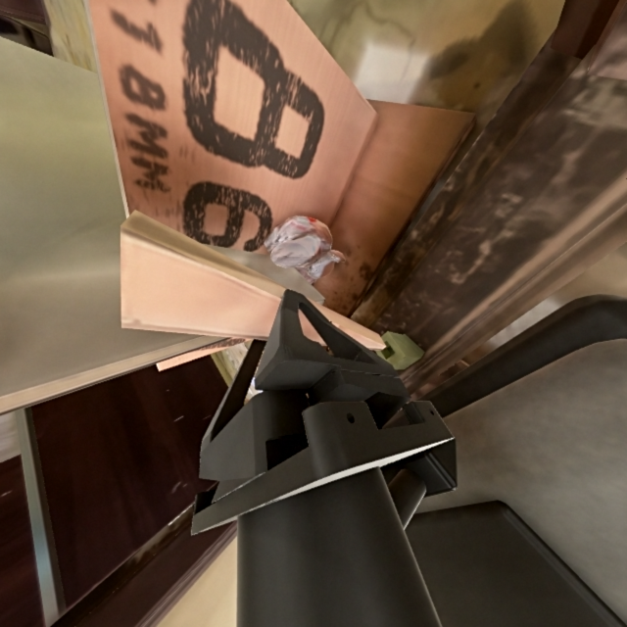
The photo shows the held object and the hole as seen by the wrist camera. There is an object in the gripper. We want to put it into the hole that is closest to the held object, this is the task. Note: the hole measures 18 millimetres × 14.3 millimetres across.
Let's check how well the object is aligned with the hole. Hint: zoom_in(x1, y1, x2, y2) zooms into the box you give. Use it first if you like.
zoom_in(330, 310, 430, 410)
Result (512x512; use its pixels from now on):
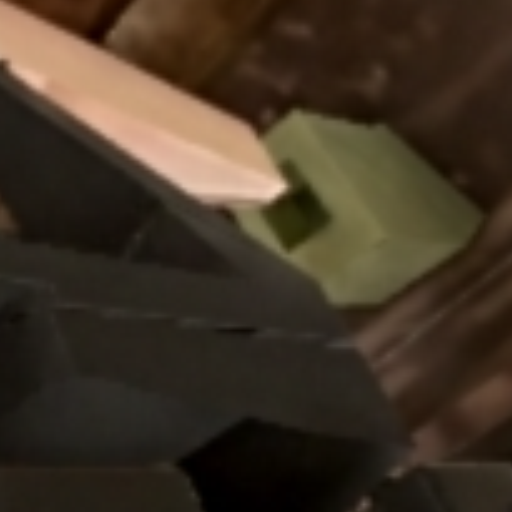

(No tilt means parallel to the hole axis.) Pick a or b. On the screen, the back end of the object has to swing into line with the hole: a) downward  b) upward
a

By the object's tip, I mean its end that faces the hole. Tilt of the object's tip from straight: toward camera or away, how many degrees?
Toward, 3°

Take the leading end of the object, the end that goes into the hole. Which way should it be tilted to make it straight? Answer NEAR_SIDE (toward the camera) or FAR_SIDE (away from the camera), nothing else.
FAR_SIDE

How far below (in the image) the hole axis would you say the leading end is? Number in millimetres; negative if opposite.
-8

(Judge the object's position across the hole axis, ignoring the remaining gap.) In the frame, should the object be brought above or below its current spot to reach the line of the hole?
Below
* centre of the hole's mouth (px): [288, 205]
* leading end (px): [254, 166]
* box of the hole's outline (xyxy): [245, 156, 334, 254]
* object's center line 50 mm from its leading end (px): [105, 128]
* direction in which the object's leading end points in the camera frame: [0.78, 0.24, 0.58]
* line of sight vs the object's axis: 34°
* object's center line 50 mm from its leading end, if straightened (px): [114, 145]
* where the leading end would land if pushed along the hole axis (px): [293, 172]
